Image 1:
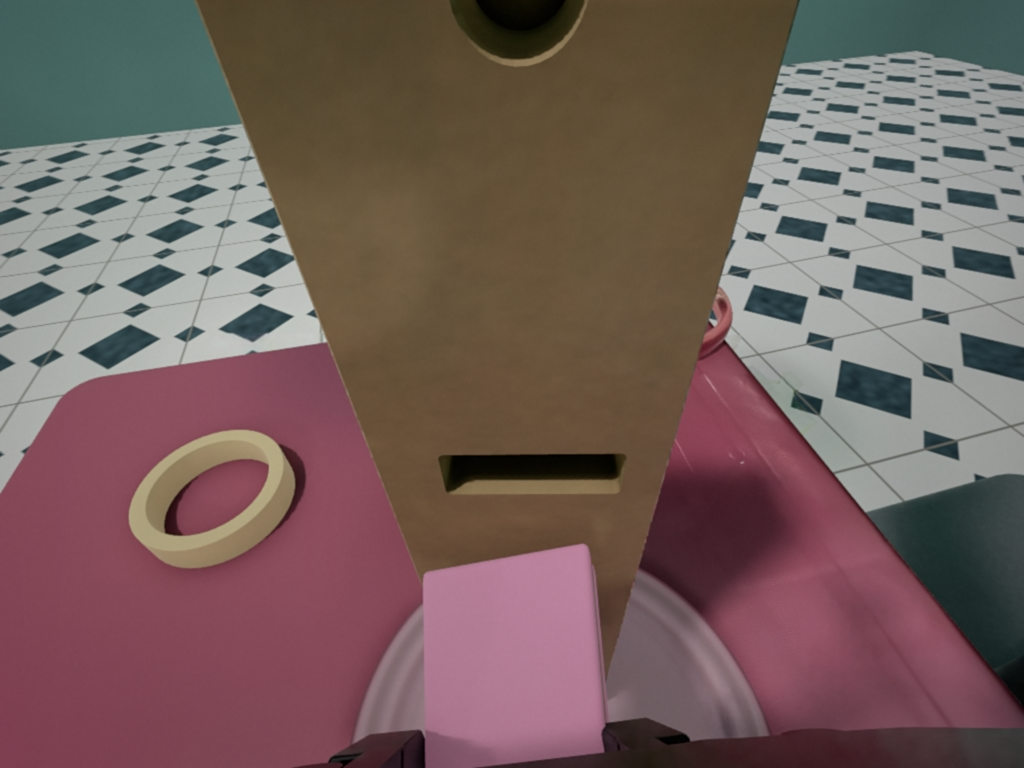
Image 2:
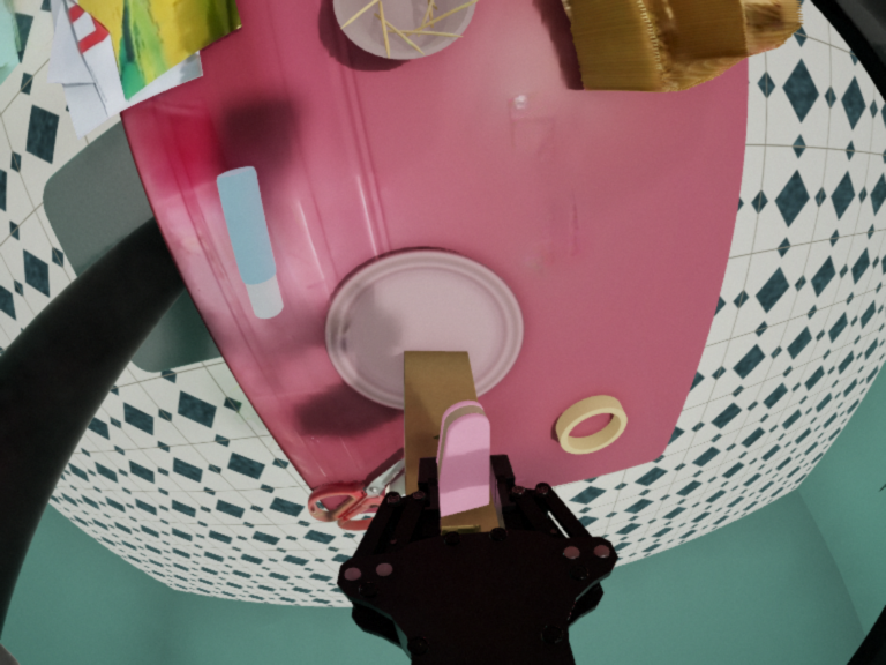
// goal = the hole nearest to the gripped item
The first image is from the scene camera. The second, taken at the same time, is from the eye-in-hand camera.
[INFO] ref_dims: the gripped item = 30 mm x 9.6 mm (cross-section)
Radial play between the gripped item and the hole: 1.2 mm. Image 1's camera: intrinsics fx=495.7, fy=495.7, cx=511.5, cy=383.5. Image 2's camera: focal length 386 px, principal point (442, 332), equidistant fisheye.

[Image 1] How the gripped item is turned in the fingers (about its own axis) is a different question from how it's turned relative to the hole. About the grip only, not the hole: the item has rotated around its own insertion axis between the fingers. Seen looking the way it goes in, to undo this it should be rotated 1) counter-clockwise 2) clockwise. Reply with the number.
2
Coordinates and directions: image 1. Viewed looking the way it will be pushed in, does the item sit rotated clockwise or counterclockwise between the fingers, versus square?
counterclockwise
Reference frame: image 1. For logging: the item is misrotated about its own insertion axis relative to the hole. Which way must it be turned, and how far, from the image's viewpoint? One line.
clockwise 11 degrees
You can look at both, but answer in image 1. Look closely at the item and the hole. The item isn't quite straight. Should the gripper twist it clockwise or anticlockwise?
clockwise
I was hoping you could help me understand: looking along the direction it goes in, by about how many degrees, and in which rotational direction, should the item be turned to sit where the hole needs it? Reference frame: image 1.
11° clockwise
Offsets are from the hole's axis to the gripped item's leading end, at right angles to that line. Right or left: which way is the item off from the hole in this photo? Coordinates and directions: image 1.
It's off to the left.
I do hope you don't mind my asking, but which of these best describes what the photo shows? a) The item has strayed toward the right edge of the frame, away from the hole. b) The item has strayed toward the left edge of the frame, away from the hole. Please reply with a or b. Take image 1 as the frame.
b
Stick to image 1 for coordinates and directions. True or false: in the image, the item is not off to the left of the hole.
False
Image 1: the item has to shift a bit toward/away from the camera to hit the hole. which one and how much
toward, 14.1 mm
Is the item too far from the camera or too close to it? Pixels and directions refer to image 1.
Too far from the camera, by 14.1 mm.
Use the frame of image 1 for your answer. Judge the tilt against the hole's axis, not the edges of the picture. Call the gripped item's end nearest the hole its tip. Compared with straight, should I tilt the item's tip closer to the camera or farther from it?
Closer to the camera.
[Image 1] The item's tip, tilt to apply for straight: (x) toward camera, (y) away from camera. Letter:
x
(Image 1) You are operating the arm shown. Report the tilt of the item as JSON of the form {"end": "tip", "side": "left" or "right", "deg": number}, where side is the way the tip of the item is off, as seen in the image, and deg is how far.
{"end": "tip", "side": "left", "deg": 4}
